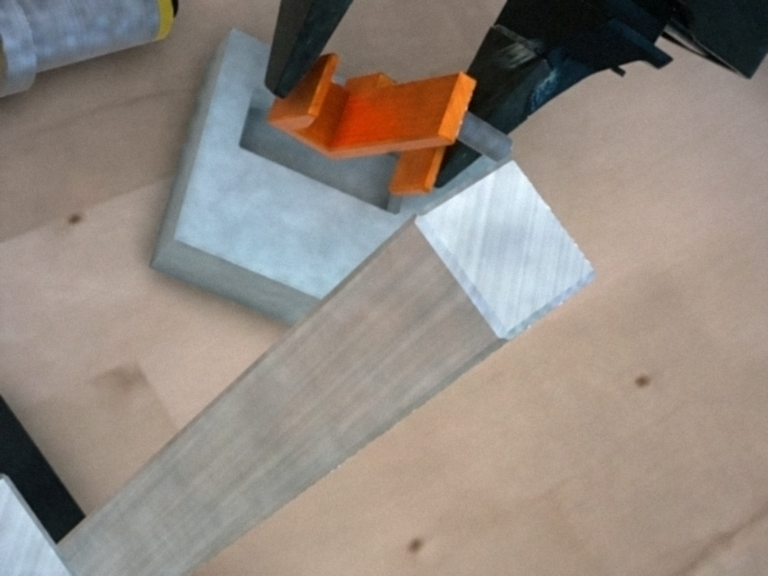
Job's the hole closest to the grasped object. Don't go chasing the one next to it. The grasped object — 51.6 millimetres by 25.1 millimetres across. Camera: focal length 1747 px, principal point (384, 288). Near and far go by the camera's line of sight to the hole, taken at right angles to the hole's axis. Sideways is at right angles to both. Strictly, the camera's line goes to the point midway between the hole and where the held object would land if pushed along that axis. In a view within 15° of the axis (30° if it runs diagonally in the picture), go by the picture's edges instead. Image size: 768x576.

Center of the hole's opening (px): (328, 144)
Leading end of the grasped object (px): (347, 123)
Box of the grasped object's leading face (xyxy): [268, 64, 423, 196]
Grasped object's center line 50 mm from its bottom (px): (445, 107)
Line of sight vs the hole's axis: 39 degrees
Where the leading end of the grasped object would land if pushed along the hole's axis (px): (328, 143)
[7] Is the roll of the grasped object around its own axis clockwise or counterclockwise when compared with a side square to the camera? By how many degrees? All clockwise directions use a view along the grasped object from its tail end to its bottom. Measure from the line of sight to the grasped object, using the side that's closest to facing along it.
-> Clockwise, 34 degrees
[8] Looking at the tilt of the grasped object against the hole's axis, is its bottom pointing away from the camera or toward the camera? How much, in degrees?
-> Away, 12 degrees
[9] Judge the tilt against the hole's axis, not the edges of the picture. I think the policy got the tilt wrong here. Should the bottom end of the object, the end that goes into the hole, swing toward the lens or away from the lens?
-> toward
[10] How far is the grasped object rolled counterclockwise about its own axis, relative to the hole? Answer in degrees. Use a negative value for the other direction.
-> 1
